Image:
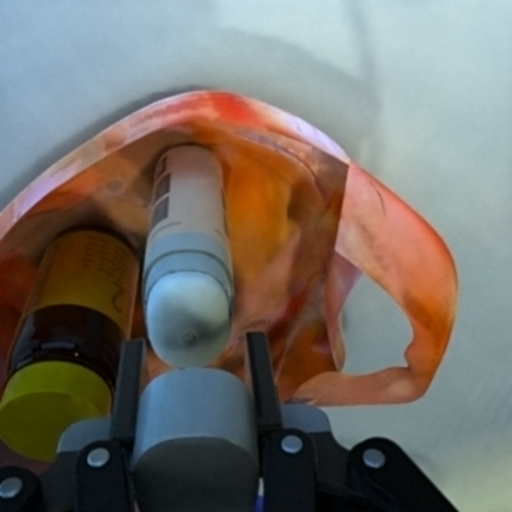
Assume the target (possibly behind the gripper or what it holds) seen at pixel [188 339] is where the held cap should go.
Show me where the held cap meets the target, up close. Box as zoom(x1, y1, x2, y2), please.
zoom(40, 272, 280, 512)
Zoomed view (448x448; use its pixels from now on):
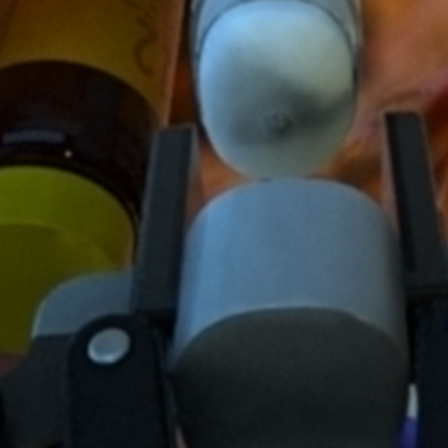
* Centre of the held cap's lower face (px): [294, 282]
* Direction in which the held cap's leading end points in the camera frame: [-0.07, -0.58, 0.81]
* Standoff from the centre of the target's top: 31.9 mm
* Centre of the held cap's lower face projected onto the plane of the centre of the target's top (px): [293, 133]

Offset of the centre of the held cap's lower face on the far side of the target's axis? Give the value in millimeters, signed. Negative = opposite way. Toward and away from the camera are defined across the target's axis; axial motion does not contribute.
1.7

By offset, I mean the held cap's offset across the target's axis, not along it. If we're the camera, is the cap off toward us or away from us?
away from us
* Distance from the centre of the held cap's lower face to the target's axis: 3.4 mm
